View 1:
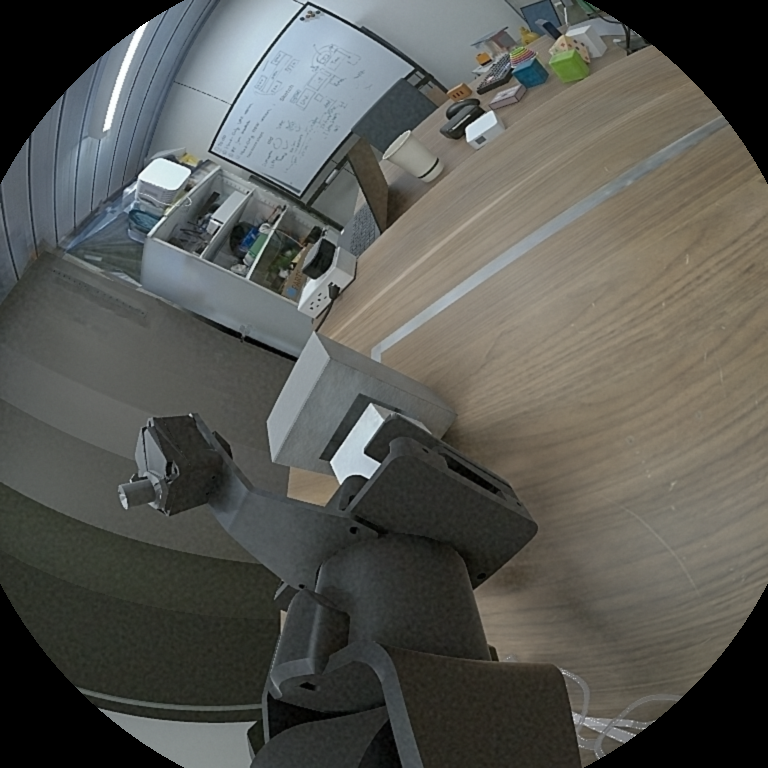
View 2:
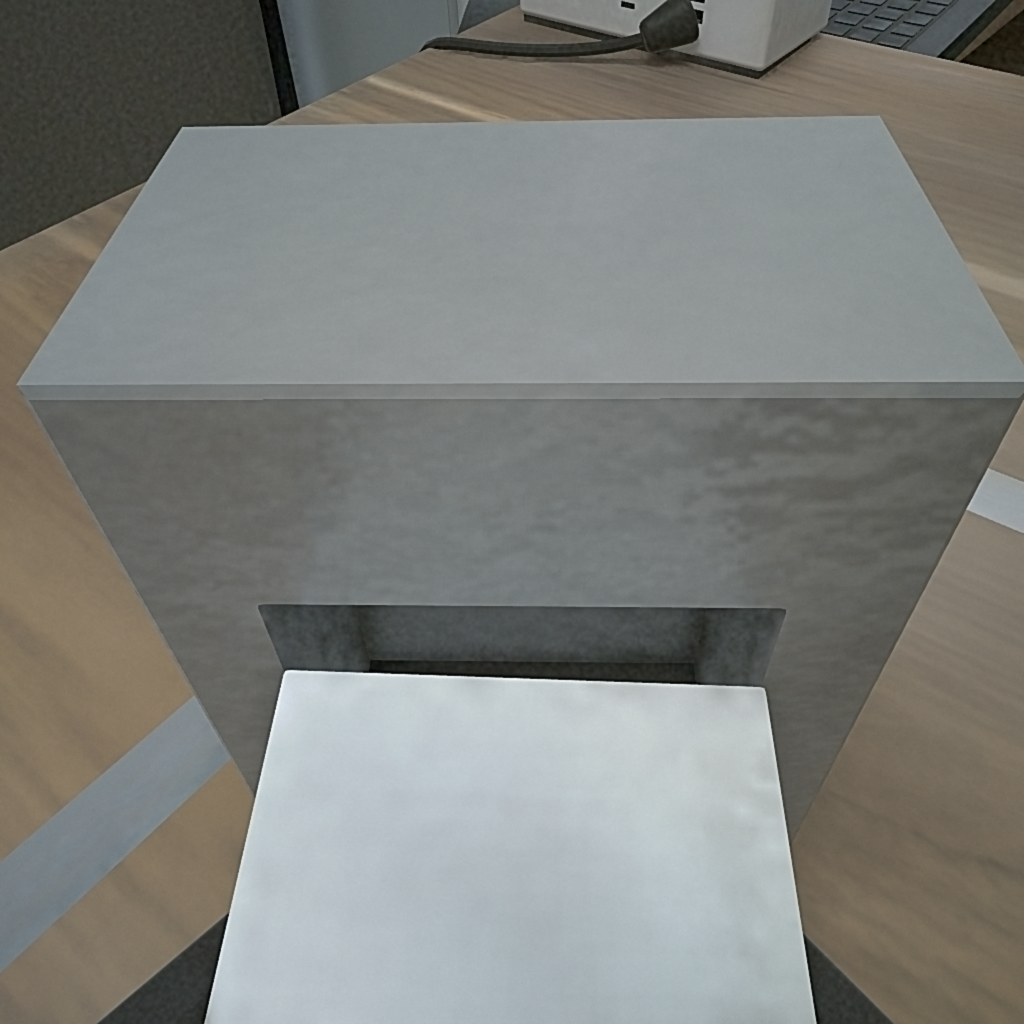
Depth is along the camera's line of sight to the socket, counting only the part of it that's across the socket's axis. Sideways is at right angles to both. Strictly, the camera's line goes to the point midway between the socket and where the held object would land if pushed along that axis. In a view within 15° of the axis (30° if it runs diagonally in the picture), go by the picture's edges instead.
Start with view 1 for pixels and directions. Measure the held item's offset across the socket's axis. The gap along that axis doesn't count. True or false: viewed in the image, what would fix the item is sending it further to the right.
False

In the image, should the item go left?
Yes

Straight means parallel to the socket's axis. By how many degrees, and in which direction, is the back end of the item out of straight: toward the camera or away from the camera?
4°, away from the camera

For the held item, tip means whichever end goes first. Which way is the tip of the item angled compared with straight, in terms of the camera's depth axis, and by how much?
Toward the camera, 4°

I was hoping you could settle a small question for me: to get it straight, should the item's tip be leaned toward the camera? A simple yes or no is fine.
No

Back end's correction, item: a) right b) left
b

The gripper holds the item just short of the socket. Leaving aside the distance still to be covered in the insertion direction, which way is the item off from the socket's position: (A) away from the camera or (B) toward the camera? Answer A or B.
A

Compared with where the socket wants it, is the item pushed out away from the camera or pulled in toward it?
Pushed out

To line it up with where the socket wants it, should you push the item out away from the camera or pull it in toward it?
Pull in

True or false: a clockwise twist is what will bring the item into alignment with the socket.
False

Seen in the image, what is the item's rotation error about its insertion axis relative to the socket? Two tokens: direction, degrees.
clockwise 2

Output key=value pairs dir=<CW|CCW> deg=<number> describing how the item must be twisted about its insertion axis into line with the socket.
dir=CCW deg=2
